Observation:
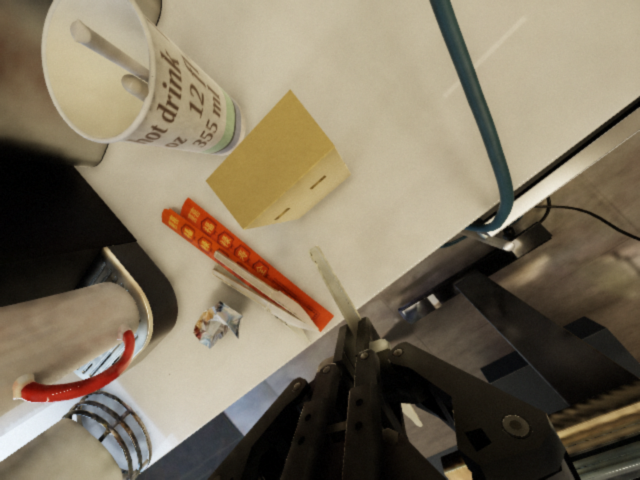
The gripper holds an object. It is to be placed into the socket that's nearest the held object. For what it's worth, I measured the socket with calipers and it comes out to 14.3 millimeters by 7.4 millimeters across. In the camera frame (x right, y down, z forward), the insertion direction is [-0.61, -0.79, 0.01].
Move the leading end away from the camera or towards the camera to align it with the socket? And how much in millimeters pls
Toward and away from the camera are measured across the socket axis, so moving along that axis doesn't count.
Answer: Hard to tell from this view: somewhere between 1.0 mm towards and 14.0 mm away. I'd look again from closer, or from another side.
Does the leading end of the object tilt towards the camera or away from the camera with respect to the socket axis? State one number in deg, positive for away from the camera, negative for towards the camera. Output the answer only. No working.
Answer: 0
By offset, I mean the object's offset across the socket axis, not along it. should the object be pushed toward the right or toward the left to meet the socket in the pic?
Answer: toward the left
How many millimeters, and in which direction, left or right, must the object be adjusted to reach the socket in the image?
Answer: 2.1 mm, left
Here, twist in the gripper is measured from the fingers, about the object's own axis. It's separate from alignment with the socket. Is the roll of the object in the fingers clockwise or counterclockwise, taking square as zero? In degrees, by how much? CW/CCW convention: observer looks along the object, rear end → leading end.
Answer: Can't tell exactly from this view: probably between 10 degrees clockwise and 25 degrees counterclockwise. A closer look or another angle would help.
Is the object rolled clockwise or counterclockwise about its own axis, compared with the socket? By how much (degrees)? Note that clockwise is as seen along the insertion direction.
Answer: Hard to tell from this view: somewhere between 5 degrees clockwise and 30 degrees counterclockwise. I'd look again from closer, or from another side.
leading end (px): (312, 247)
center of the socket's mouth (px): (282, 213)
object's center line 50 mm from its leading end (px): (346, 307)
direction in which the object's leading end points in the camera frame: [-0.50, -0.87, 0.01]
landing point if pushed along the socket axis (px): (283, 211)
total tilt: 8 degrees
